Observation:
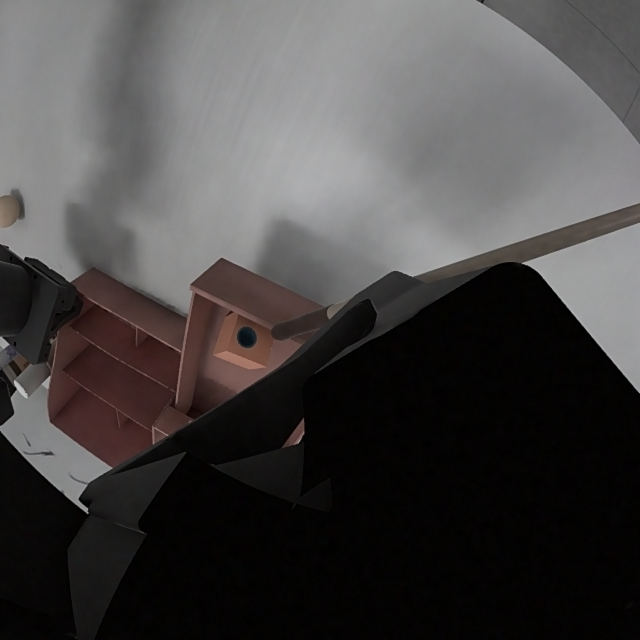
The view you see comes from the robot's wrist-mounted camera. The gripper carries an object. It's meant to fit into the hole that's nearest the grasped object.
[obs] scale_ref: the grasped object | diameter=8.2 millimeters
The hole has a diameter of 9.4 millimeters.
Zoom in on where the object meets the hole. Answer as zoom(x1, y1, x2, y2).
zoom(210, 290, 320, 400)
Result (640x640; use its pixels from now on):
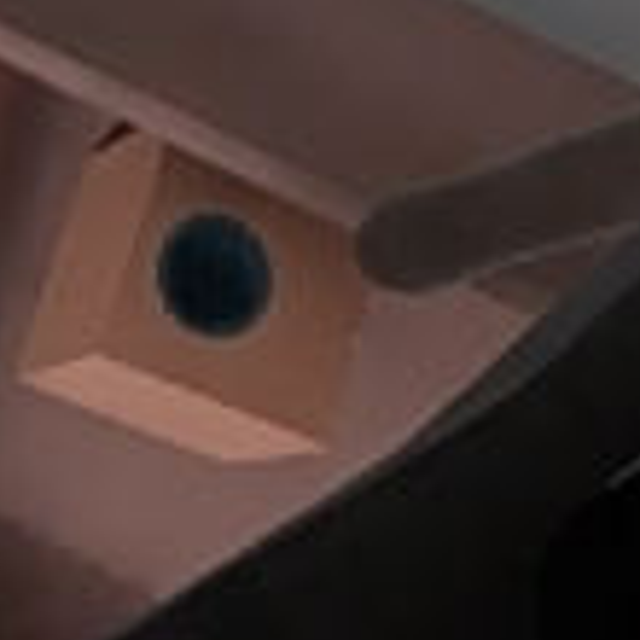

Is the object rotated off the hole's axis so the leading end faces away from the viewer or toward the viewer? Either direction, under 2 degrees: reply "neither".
away

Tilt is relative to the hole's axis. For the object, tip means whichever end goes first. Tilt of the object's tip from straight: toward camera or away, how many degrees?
Away, 4.9°

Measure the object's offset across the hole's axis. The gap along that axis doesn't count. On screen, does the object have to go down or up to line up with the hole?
Up

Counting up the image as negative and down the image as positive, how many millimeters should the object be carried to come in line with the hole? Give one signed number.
-3 mm

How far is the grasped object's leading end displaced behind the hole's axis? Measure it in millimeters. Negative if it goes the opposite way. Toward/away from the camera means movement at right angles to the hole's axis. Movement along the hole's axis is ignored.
3
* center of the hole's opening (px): [214, 276]
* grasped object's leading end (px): [393, 250]
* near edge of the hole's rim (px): [168, 291]
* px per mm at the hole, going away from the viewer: 10.1
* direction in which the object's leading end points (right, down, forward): [-0.53, 0.17, 0.83]
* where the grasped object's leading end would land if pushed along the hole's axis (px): [249, 294]
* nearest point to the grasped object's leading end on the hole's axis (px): [354, 228]
